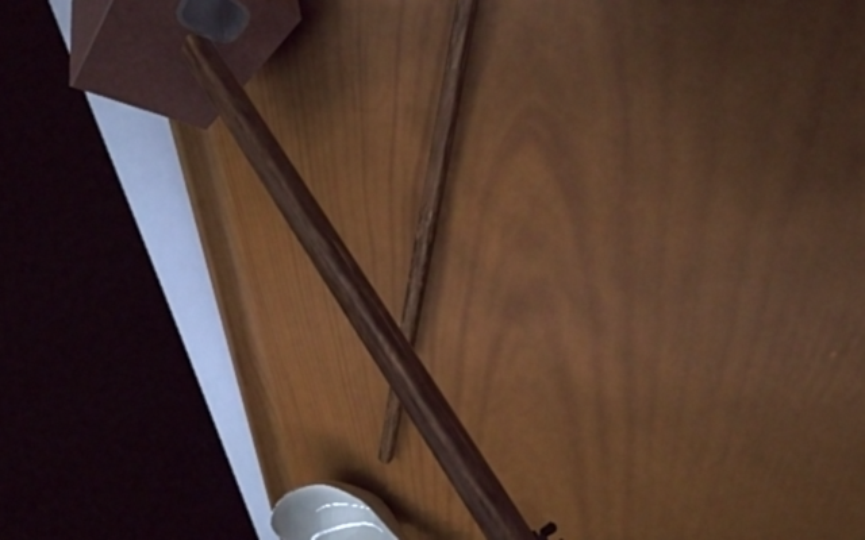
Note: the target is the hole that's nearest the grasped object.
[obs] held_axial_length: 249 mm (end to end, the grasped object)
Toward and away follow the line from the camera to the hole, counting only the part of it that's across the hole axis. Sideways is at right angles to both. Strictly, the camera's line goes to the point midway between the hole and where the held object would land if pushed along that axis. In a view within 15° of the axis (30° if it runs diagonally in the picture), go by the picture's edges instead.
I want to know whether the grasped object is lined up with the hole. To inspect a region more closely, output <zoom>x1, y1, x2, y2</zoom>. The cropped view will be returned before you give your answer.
<zoom>60, 0, 280, 220</zoom>
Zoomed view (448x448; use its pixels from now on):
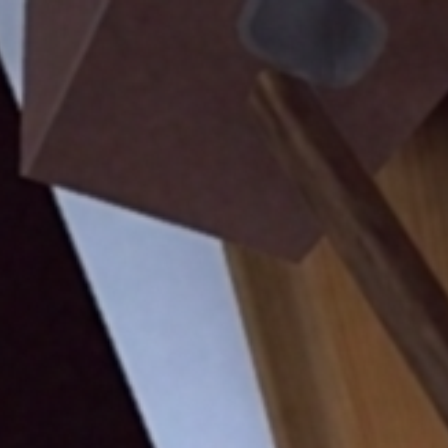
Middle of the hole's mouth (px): (314, 32)
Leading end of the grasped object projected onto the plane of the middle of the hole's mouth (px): (270, 12)
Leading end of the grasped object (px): (277, 93)

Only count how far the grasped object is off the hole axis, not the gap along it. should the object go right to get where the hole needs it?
yes

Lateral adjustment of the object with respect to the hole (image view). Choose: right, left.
Right

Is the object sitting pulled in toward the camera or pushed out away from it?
Pulled in toward the camera, 1.8 mm.

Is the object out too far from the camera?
No
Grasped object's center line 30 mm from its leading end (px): (416, 310)
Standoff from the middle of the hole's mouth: 11.0 mm

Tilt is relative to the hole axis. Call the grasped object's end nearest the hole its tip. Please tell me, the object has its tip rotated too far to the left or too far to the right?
Too far to the left.

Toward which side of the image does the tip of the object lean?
Left
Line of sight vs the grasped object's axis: 42°
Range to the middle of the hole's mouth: 12.3 cm
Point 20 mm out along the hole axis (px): (329, 181)
